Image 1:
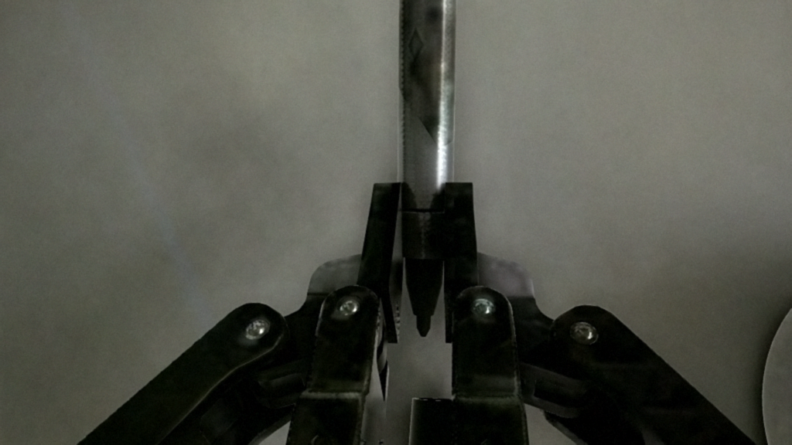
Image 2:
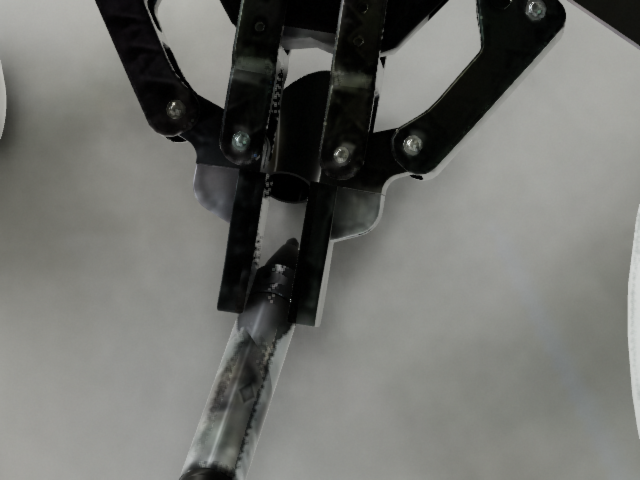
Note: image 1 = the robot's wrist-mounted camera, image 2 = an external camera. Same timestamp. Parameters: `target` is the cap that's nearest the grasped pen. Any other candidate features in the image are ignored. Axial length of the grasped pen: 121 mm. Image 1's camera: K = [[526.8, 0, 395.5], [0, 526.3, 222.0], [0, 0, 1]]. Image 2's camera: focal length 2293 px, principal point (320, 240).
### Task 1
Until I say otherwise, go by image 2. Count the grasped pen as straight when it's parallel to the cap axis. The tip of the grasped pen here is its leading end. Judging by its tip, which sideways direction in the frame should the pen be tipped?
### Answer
Left

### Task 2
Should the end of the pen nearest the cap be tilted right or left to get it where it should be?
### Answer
left

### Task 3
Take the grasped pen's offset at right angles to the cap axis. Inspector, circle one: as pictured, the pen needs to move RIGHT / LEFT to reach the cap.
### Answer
Left

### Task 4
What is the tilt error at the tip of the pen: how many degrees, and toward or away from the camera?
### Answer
22.4° away from the camera
